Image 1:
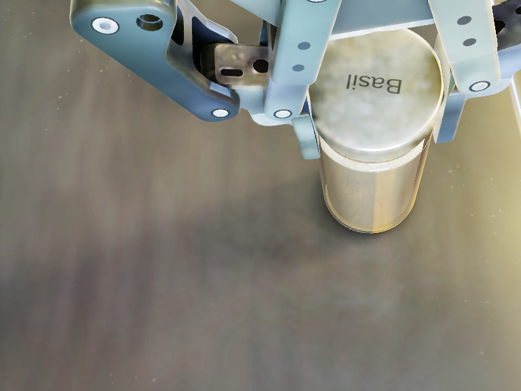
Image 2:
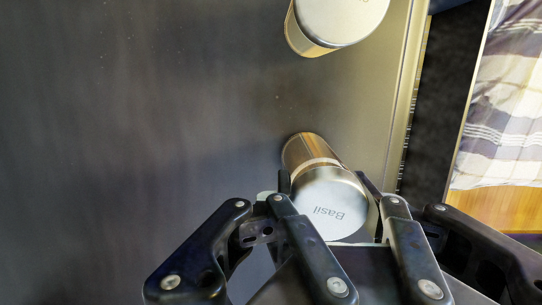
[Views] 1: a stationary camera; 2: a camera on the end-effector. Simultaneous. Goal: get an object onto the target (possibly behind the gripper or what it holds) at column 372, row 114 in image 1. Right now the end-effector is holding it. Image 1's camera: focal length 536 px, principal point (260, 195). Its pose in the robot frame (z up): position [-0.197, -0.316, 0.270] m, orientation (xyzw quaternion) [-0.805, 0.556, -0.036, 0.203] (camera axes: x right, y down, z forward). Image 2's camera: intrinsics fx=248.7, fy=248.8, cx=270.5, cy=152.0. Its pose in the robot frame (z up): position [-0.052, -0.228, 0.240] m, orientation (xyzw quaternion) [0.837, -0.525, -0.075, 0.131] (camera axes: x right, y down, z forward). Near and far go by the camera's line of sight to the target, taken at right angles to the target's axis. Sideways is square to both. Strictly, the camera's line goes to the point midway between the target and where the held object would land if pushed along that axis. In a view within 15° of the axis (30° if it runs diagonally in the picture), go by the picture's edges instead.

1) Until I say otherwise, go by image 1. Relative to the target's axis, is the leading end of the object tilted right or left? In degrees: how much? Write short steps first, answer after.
Leading end at (373, 100)
10 mm back along its center line: (373, 88)
If it were straight, that would be at (374, 84)
The difference has a component of 0.3 px left
At about 3.11 px/mm, that's 0.3 / 3.11 = 0.1 mm
Its tail end leans asin(0.1 / 10) = 1° that way, so its leading end points right
Answer: 1° right
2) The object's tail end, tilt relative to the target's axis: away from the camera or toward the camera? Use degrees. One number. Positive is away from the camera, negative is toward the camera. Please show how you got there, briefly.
If it were straight, the object would be seen about 31° from end-on
It's seen about 21° from end-on
Its tail end leans 31 - 21 = 10° toward the camera, so its leading end points away from the camera
Answer: -10
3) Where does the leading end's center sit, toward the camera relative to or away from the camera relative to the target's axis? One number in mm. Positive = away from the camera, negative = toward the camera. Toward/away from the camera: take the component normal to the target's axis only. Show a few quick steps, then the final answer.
Image 1: leading end at (373, 100), target at (372, 114)
Image 2: leading end at (324, 197), target at (321, 191)
Let g be the gap along the axis, d the offset away from image 1's camera, and s the offset to the right in image 1
s ≈ 0.2 mm
In image 1 it looks 4.7 mm out along the axis: 0.5 g + 0.87 d = 4.7
In image 2 it looks 4.1 mm out along the axis: 0.48 g - 0.71 d + 0.51 s = 4.1
Solving: g = 8.8 mm, d = 0.3 mm
Answer: 0.3
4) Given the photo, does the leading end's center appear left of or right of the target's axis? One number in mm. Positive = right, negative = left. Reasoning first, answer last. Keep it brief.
Leading end at (373, 100), target at (372, 114)
Gap along the axis ≈ 8.8 mm
Pushed straight on, it lands at (372, 113)
Its miss has a component of 0.5 px right
Scale that way ≈ 2.83 px/mm
Offset = 0.5 / 2.83 = 0.2 mm
Answer: 0.2
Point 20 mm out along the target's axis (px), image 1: (373, 83)
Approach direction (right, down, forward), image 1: [0.17, 0.37, 0.91]
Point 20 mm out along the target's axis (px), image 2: (328, 207)
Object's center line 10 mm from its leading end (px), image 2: (327, 208)
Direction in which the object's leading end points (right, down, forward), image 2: [0.03, -0.46, 0.89]
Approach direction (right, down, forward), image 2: [-0.01, -0.30, 0.95]
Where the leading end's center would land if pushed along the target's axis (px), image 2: (321, 190)
